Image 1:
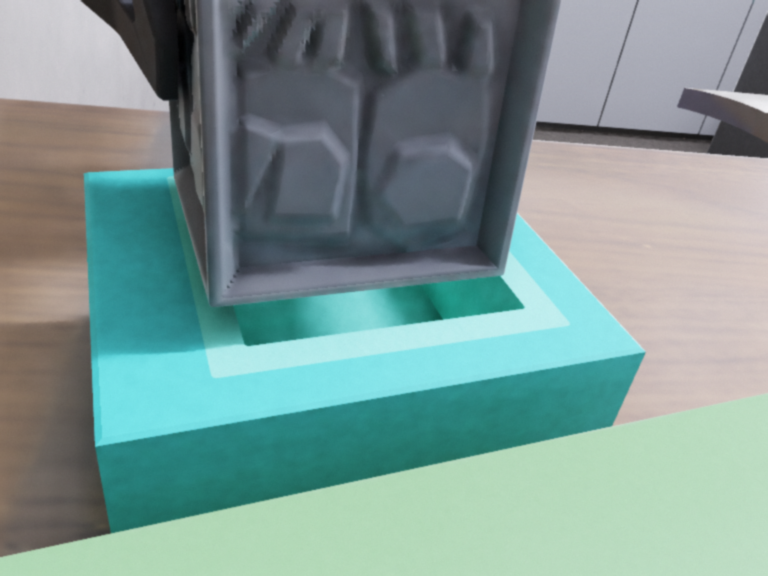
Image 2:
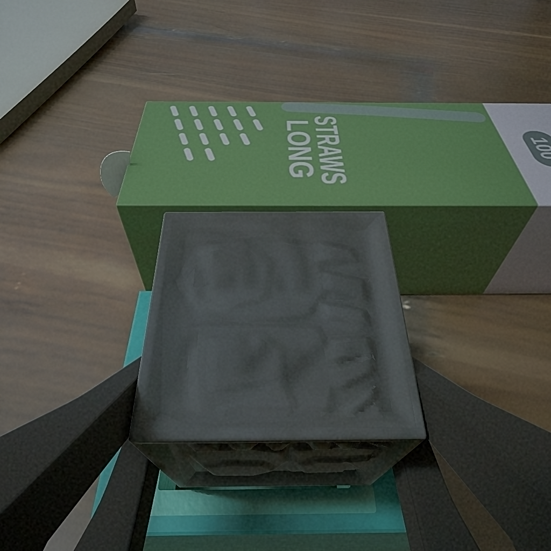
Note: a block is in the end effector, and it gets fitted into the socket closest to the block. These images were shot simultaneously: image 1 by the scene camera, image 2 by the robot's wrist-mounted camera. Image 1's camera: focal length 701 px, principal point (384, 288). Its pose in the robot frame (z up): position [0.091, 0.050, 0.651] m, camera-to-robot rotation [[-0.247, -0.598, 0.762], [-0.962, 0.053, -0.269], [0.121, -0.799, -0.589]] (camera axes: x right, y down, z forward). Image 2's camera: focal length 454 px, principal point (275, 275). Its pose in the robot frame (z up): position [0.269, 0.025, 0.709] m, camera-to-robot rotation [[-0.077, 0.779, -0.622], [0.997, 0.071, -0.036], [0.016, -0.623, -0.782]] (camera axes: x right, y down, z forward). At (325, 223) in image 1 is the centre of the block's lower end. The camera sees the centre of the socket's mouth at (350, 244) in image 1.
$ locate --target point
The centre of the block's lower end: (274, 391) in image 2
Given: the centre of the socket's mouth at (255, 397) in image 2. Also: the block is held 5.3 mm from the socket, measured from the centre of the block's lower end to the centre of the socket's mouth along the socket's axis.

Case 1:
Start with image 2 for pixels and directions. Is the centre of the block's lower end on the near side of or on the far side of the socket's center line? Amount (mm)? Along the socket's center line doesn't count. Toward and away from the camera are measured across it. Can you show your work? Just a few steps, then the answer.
Image 2: bottom at (274, 391), socket at (255, 397)
Image 1: bottom at (325, 223), socket at (350, 244)
Let g be the gap along the axis, d the offset away from image 2's camera, and s the offset to the right in image 2
s ≈ 5.8 mm
In image 2 it looks 1.4 mm out along the axis: 0.4 g + 0.92 d - 0.04 s = 1.4
In image 1 it looks 3.5 mm out along the axis: 0.84 g - 0.51 d - 0.2 s = 3.5
Solving: g = 5.2 mm, d = -0.5 mm
=> 0.5 mm to the near side

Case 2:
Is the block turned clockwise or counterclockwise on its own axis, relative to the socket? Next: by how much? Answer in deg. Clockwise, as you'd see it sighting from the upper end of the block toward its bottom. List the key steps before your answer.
Across its bottom, its midline runs from (187, 392) to (360, 391)
Matched to the socket, that would run from (187, 392) to (360, 391)
So it's rolled about 0°
=> 0°

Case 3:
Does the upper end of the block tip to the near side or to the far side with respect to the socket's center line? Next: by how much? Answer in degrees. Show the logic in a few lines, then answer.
If it were straight, the block would be seen about 24° from end-on
It's seen about 19° from end-on
Its upper end leans 24 - 19 = 5° to the near side, so its bottom points to the far side
=> 5° to the near side

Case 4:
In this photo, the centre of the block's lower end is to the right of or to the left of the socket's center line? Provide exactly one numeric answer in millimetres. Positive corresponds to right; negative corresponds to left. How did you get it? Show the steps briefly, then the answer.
Bottom at (274, 391), socket at (255, 397)
Gap along the axis ≈ 5.3 mm
Pushed straight in, it lands at (273, 398)
Its miss has a component of 18.1 px right
Scale that way ≈ 3.15 px/mm
Offset = 18.1 / 3.15 = 5.7 mm
=> 5.7
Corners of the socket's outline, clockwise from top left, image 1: (199, 188), (421, 175), (526, 308), (245, 346)
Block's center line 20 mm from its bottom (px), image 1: (330, 127)
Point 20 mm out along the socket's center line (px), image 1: (360, 156)
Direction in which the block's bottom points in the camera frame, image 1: [-0.09, 0.85, 0.51]
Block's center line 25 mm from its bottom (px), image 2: (275, 360)
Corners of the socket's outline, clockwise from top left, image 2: (180, 325), (332, 324), (350, 488), (157, 490)
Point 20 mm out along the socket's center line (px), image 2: (254, 368)
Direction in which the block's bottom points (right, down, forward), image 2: [-0.01, 0.54, 0.84]
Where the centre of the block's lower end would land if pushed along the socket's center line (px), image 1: (323, 245)
